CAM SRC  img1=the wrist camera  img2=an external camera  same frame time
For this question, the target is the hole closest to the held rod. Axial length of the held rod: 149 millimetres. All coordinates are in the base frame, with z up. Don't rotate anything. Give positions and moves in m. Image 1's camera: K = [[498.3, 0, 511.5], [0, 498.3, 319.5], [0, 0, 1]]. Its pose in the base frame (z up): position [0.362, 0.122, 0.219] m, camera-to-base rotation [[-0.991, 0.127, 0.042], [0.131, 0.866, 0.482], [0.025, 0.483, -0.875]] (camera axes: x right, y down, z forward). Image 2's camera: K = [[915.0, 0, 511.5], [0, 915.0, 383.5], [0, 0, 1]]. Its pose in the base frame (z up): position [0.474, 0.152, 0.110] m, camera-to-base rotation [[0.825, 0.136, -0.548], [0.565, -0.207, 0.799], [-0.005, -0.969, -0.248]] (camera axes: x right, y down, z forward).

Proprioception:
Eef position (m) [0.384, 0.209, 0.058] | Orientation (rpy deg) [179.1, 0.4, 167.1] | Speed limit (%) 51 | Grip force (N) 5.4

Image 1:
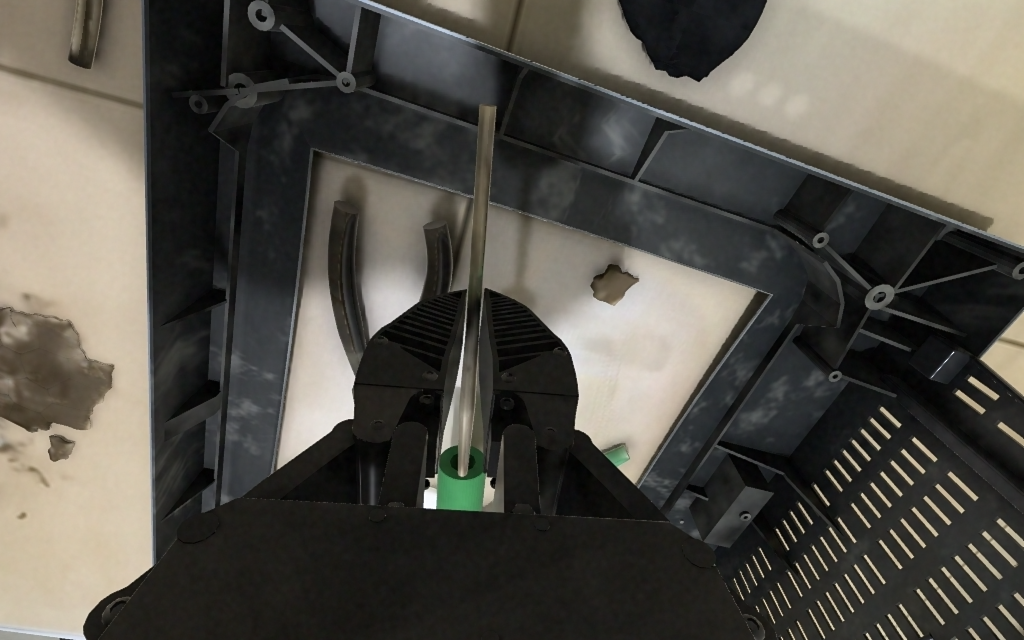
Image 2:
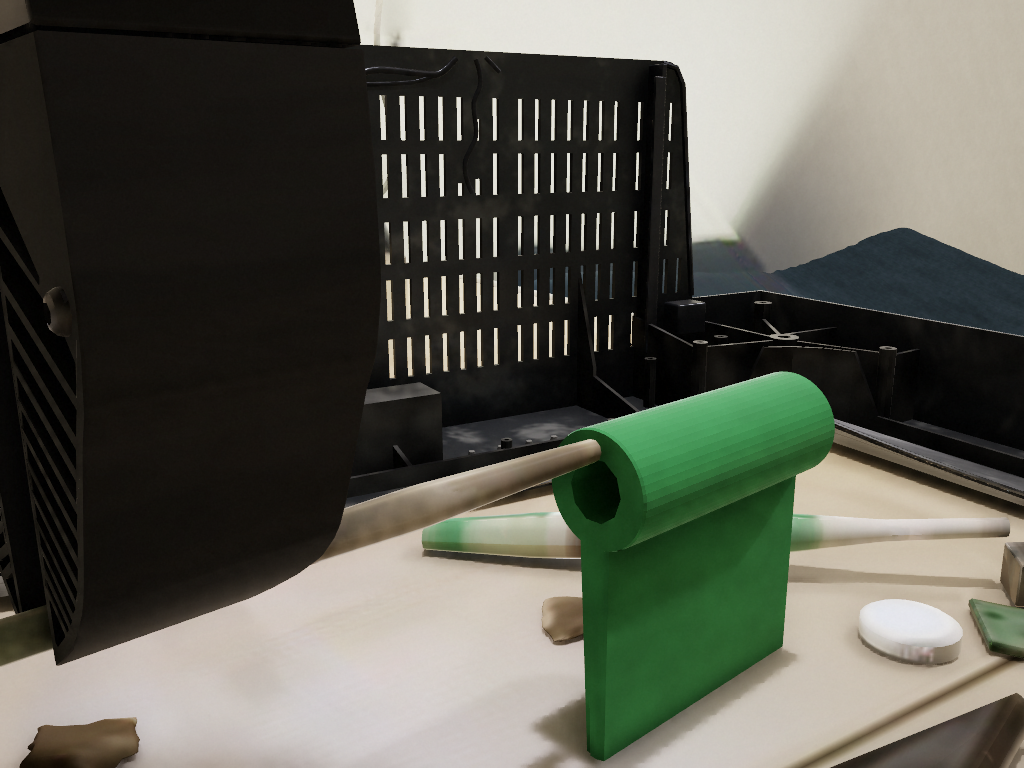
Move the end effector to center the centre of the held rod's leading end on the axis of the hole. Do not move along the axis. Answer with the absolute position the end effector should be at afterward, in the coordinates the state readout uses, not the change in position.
[0.384, 0.209, 0.051]
